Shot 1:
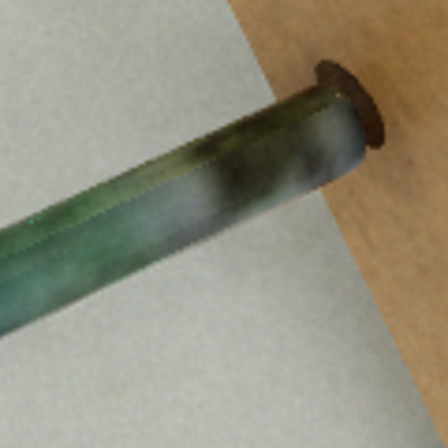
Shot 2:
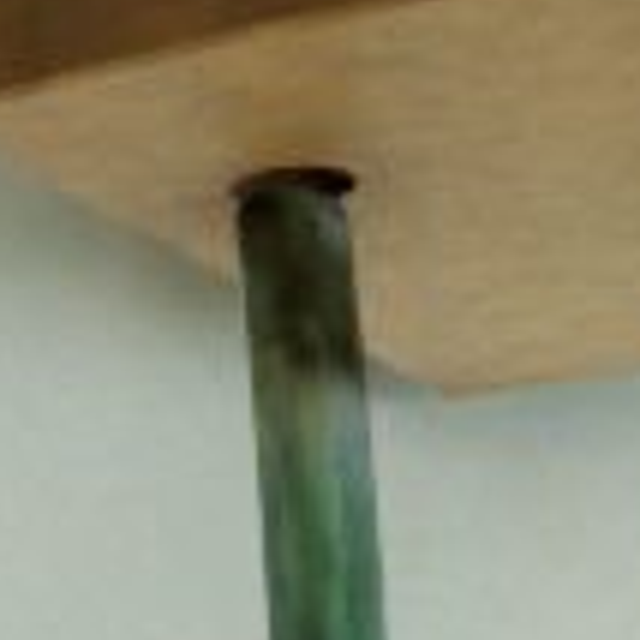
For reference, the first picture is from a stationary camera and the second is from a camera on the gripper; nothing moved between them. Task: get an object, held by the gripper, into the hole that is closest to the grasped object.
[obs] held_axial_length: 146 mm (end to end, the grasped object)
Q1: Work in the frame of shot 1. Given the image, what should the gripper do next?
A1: Tilt the object's rear end 9 deg toward the bottom of the picture and 8 deg to the far side, pivoting on its leading end. Move the object 1.0 mm toward the top of the picture and 1.6 mm to the near side. Then guide it straight in.
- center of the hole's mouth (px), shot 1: (350,104)
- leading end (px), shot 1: (344,122)
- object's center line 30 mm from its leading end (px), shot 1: (66,253)
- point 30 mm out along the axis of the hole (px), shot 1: (85,293)
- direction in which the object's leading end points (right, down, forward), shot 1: [0.75, -0.37, 0.55]
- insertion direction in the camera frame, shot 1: [0.73, -0.54, 0.43]
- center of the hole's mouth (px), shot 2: (293,187)
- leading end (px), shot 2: (290,204)
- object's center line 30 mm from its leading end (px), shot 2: (319,566)
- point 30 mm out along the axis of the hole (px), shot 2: (334,575)
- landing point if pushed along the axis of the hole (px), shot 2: (289,195)
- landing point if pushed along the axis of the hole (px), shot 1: (351,118)
